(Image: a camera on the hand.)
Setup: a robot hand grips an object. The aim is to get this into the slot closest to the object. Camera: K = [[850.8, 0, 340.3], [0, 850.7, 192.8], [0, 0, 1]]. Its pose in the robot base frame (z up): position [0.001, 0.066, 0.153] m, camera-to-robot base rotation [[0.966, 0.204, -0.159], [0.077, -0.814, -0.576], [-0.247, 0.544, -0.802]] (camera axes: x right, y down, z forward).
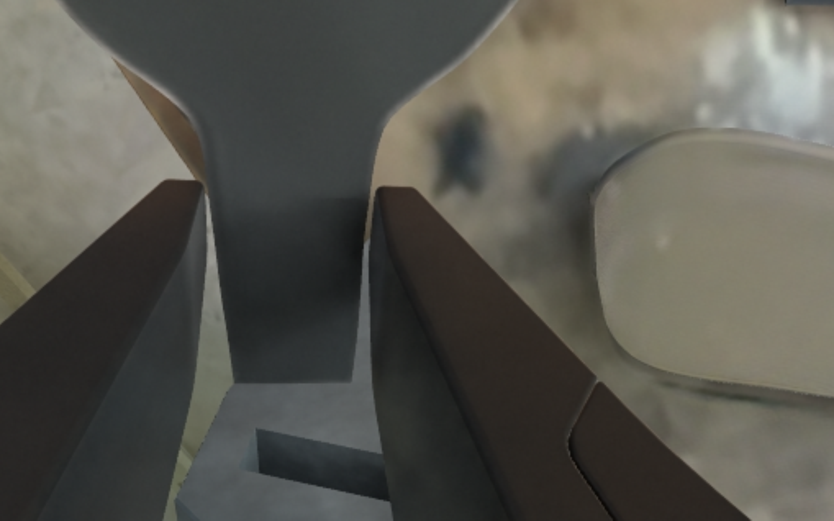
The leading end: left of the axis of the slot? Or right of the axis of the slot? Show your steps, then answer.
Leading end at (293, 379), slot at (321, 463)
Gap along the axis ≈ 18.2 mm
Pushed straight in, it lands at (297, 476)
Its miss has a component of 24.7 px left
Scale that way ≈ 7.46 px/mm
Offset = 24.7 / 7.46 = 3.3 mm
Answer: Left

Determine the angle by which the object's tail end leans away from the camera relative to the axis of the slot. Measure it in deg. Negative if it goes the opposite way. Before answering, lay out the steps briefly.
If it were straight, the object would be seen about 44° from end-on
It's seen about 43° from end-on
Its tail end leans 44 - 43 = 1° closer to the camera, so its leading end points farther from the camera
Answer: -1

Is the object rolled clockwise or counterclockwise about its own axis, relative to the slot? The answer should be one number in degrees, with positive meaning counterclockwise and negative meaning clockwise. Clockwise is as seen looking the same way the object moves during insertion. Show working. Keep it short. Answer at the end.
Across its leading end, its midline runs from (233, 380) to (352, 379)
Matched to the slot, that would run from (237, 368) to (350, 391)
So it's rolled about 16° counterclockwise
Answer: +16

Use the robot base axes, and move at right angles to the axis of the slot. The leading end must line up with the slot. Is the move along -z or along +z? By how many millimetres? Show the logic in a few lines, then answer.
Move right ≈ 3.3 mm, along [0.95, 0.08, -0.30]
Move farther from the camera ≈ 1.8 mm, along [-0.30, -0.02, -0.95]
z: 3.3 × -0.3 + 1.8 × -0.95 = -2.7 mm
Answer: 2.7 mm -z

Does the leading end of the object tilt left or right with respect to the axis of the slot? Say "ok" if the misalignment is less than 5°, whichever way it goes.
ok

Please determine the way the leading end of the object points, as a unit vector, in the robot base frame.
[0.06, -1.00, -0.01]

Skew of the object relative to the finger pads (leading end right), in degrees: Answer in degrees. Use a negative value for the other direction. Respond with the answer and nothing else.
+3

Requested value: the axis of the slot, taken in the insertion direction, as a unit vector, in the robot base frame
[0.08, -1.00, 0.00]

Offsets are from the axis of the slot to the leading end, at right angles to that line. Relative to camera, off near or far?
Near

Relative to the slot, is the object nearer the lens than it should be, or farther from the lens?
Nearer
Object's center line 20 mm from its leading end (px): (289, 251)
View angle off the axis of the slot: 38°
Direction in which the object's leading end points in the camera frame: [-0.02, 0.82, 0.57]
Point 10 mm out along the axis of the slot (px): (320, 413)
